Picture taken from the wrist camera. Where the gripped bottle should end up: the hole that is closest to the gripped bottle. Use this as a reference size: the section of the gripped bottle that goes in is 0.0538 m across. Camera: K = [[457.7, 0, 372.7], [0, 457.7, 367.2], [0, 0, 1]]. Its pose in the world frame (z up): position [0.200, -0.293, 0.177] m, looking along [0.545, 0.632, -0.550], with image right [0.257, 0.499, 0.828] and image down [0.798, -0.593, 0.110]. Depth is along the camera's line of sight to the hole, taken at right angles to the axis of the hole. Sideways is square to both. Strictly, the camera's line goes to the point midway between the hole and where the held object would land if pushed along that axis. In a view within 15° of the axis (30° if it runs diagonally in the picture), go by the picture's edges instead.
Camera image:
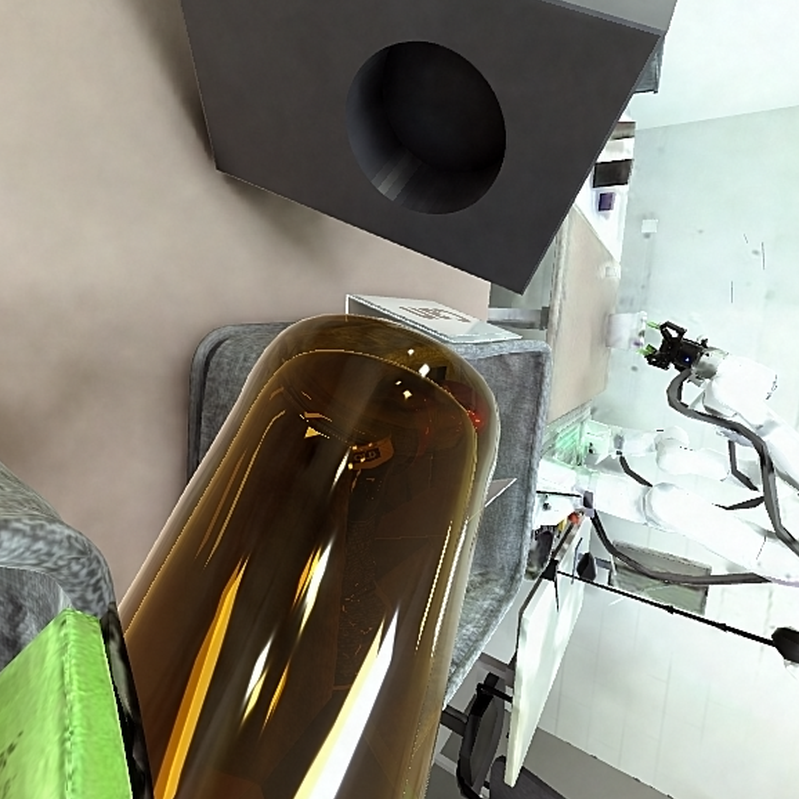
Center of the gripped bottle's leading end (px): (386, 382)
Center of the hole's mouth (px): (420, 139)
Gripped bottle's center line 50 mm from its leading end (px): (294, 621)
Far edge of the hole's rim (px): (388, 198)
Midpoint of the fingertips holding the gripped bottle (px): (196, 699)
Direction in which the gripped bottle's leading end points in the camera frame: [0.33, -0.79, 0.52]
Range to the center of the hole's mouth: 16.5 cm
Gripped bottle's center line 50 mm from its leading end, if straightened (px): (261, 605)
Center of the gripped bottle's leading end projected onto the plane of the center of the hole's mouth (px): (498, 182)

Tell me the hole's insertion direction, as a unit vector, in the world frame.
[-0.20, 0.98, 0.00]

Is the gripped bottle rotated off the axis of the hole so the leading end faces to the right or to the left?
Left

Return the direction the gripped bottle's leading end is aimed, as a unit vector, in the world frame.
[-0.27, 0.96, -0.10]
